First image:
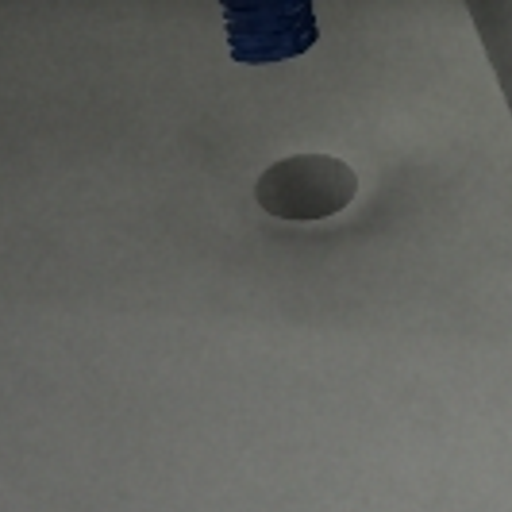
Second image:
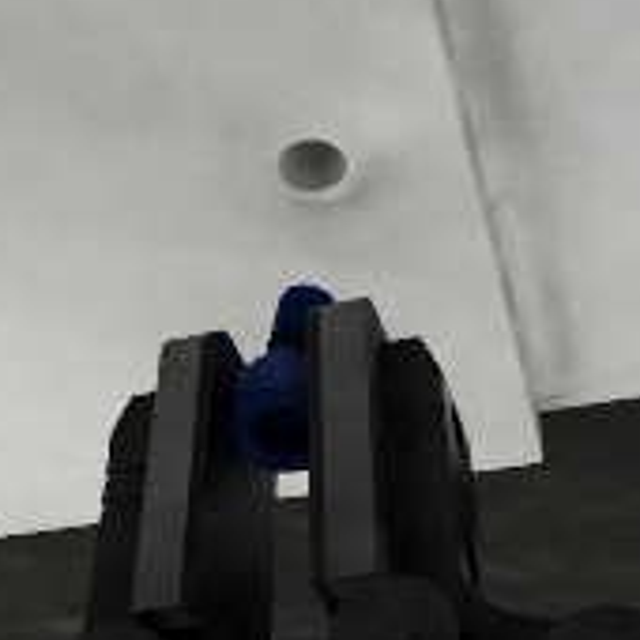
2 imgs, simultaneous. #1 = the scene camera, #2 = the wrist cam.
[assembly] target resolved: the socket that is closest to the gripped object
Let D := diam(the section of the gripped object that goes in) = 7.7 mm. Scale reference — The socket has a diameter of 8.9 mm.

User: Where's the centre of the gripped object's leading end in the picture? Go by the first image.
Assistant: (275, 46)
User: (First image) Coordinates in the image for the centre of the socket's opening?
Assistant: (306, 185)
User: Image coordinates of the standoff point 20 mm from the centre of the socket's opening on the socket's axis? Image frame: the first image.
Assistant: (280, 9)
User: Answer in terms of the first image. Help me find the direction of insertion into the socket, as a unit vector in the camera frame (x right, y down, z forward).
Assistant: [0.01, 0.67, 0.74]
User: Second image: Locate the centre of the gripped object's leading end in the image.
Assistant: (308, 308)
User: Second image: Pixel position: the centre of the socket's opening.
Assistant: (312, 167)
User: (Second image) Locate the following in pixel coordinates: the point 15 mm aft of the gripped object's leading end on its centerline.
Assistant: (294, 374)
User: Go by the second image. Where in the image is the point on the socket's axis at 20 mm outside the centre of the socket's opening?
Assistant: (309, 278)
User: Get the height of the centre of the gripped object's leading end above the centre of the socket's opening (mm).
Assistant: 20.2 mm
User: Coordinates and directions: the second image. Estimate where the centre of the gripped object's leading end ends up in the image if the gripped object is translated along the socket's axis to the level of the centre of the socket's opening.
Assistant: (310, 196)
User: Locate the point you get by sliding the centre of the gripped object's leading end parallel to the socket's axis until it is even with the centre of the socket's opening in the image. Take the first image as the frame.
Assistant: (301, 224)
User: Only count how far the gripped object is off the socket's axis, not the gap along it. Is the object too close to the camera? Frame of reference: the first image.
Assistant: Yes.
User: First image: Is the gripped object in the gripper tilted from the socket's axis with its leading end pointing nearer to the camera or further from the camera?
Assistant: Nearer
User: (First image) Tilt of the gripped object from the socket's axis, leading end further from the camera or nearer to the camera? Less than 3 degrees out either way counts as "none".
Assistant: Nearer
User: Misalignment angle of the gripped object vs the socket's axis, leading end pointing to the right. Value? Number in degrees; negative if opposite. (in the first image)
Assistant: 3
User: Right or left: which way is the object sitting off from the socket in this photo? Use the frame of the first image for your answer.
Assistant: left
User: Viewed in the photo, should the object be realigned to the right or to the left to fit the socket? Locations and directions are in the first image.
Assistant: Right
